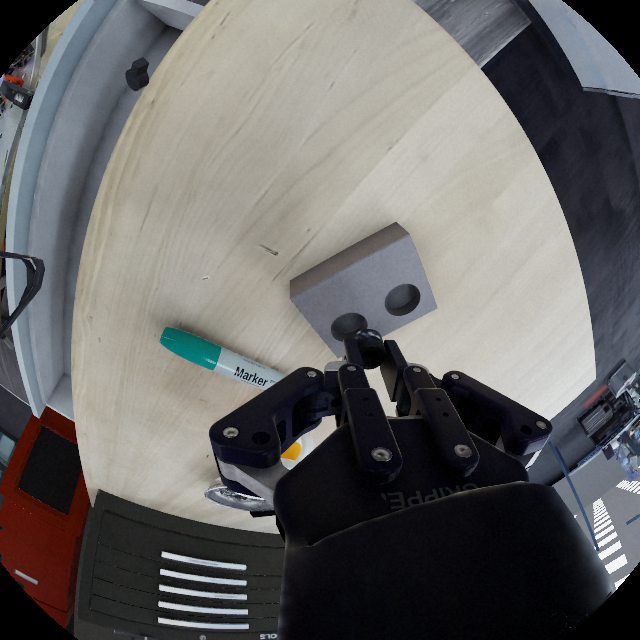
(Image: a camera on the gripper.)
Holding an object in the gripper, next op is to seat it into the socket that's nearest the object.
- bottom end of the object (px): (366, 341)
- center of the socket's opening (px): (349, 328)
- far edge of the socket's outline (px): (353, 341)
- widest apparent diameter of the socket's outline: 38 px
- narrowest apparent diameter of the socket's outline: 28 px
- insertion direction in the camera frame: [-0.10, -0.60, 0.80]
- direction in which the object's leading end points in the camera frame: [0.03, -0.53, 0.85]
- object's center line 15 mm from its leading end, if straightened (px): (372, 357)
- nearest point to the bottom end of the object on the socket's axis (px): (353, 343)
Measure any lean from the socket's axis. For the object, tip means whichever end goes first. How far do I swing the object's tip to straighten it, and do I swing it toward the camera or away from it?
6.8°, toward the camera
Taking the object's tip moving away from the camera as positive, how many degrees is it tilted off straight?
6.8°
